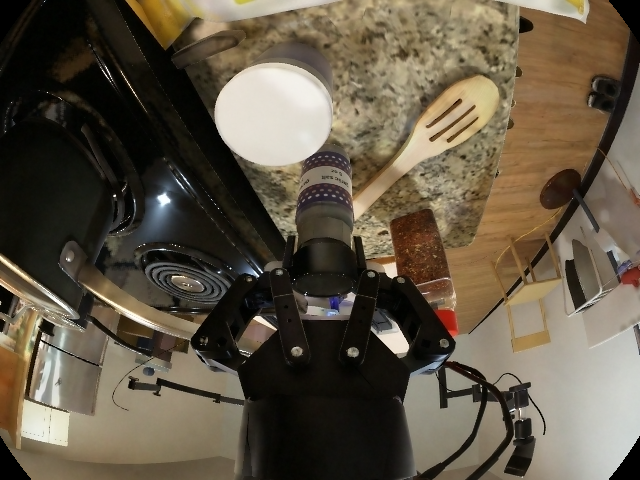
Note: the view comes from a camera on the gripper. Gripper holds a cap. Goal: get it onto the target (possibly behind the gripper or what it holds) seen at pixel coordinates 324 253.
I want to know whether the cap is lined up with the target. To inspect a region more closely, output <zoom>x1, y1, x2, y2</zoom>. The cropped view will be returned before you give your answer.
<zoom>260, 210, 360, 310</zoom>
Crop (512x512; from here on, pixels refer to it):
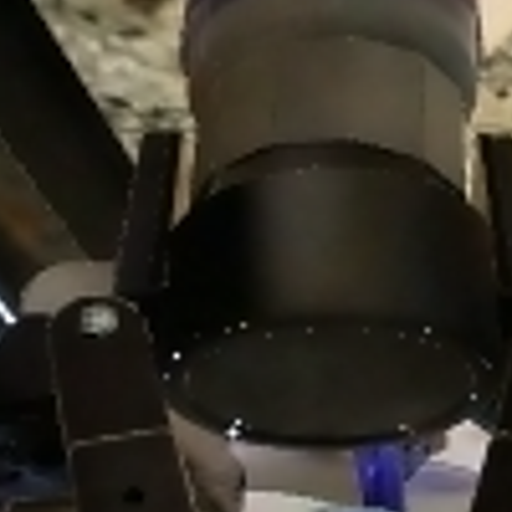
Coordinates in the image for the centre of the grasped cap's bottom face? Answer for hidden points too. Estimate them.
(334, 251)
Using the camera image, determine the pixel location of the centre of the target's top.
(330, 221)
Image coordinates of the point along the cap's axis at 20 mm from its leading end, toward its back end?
(331, 386)
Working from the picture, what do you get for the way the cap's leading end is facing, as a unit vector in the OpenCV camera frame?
[0.03, -0.83, 0.56]
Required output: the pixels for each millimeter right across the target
7.2
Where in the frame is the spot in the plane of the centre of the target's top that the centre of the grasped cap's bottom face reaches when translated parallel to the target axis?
(334, 215)
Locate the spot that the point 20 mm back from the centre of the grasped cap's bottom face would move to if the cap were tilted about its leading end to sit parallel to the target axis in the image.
(330, 384)
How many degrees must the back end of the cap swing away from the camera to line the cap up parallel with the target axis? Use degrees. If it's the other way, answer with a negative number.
-2
